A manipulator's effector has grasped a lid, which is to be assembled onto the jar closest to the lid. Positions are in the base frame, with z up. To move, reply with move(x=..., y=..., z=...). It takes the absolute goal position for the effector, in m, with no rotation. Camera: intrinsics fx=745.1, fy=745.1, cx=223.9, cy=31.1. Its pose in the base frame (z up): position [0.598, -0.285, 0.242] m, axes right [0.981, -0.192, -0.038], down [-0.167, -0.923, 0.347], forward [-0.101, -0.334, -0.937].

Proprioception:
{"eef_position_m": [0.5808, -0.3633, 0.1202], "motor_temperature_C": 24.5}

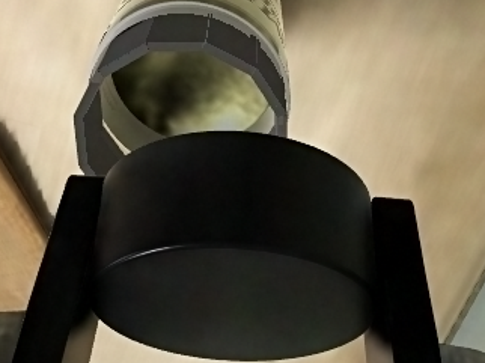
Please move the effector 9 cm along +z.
move(x=0.5808, y=-0.3633, z=0.2102)
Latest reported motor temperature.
24.5 C
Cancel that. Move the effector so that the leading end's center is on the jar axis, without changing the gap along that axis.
move(x=0.5704, y=-0.3561, z=0.1202)
